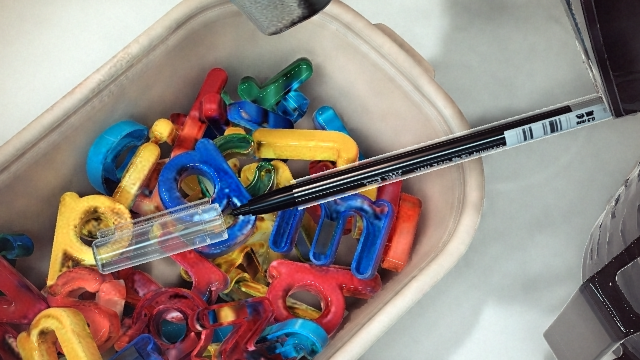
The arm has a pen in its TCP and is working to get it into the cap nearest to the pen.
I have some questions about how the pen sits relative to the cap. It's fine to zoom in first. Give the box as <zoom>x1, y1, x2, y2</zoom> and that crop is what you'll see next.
<zoom>190, 140, 350, 300</zoom>
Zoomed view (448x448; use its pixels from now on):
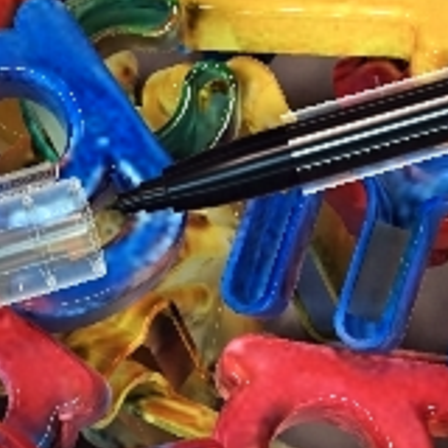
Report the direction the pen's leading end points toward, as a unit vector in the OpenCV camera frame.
[-0.96, 0.28, -0.03]
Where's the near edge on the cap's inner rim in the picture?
(88, 226)
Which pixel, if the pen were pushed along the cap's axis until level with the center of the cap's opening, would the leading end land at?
(84, 215)
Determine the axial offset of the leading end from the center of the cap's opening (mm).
1.6 mm
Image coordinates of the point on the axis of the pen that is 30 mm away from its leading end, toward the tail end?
(391, 126)
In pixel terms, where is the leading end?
(100, 210)
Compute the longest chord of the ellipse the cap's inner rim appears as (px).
82 px
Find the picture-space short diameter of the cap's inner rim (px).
6 px
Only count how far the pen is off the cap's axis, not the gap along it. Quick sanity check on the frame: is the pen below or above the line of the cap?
Above
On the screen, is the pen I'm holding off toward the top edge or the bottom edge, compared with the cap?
top
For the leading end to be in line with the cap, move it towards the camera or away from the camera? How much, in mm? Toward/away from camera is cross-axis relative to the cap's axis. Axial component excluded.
Hard to tell from this view: somewhere between 1.0 mm towards and 15.0 mm away. I'd look again from closer, or from another side.
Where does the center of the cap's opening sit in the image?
(91, 225)
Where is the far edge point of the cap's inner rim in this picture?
(93, 224)
